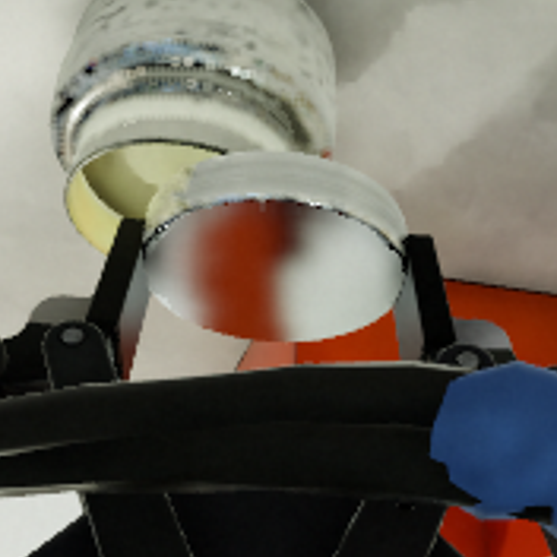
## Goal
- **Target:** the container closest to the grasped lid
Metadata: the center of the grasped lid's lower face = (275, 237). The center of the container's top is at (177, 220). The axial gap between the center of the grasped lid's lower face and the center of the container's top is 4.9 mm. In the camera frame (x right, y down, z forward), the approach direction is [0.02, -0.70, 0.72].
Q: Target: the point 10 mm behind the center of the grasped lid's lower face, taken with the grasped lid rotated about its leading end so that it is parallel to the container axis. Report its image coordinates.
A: (274, 271)

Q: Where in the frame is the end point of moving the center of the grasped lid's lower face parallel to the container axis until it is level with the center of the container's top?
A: (276, 220)

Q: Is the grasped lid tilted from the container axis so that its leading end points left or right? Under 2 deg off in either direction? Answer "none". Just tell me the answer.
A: none

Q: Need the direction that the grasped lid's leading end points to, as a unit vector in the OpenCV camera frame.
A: [0.03, -0.69, 0.72]

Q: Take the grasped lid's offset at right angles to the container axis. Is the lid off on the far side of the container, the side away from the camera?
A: No

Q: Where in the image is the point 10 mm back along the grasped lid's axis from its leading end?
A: (273, 271)

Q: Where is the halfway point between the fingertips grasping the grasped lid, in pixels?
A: (274, 257)
